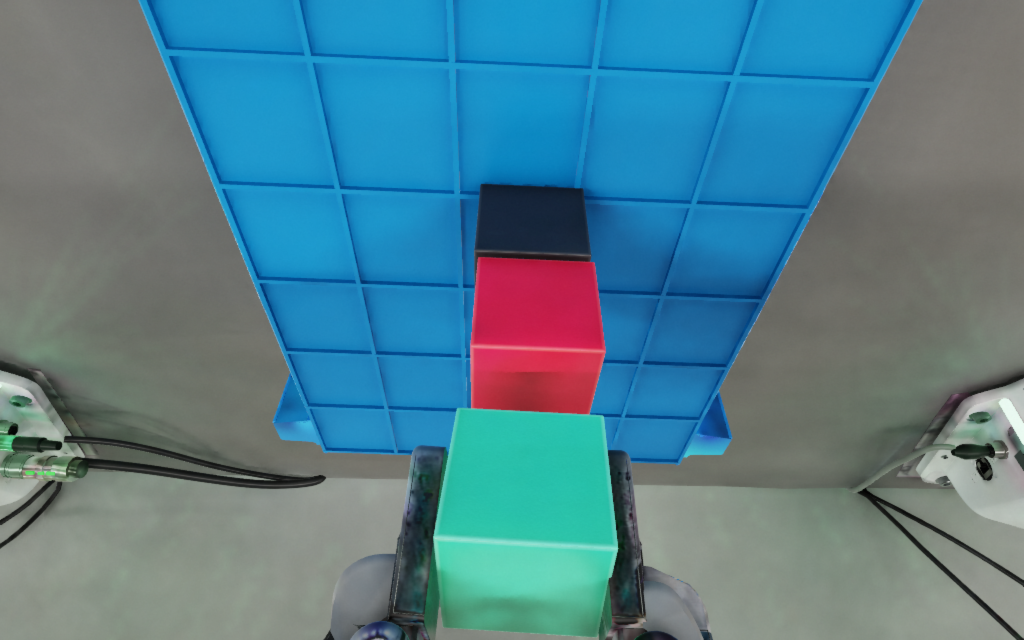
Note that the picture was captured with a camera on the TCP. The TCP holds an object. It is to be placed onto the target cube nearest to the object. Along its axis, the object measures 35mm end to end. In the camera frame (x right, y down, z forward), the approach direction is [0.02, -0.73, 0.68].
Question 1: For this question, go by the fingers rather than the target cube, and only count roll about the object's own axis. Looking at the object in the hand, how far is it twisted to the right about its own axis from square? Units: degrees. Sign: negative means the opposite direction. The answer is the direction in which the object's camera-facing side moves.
1
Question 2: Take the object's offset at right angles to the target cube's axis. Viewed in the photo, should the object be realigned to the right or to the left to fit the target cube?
Right
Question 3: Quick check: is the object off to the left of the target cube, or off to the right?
It's off to the left.
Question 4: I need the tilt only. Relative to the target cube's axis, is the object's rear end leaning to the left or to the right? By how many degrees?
2 degrees left
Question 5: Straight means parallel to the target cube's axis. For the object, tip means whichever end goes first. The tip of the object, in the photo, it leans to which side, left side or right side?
right
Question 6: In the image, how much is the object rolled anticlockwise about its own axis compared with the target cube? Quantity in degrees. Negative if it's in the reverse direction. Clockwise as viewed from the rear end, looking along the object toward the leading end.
2
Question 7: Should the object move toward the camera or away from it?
toward
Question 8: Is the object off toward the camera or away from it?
away
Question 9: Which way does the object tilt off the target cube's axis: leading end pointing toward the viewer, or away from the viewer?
away
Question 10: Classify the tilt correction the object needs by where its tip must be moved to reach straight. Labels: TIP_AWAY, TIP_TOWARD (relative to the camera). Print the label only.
TIP_TOWARD
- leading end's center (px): [527, 459]
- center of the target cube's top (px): [533, 389]
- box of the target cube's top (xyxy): [469, 345, 607, 425]
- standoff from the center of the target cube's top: 21 mm
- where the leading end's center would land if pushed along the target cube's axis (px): [527, 391]
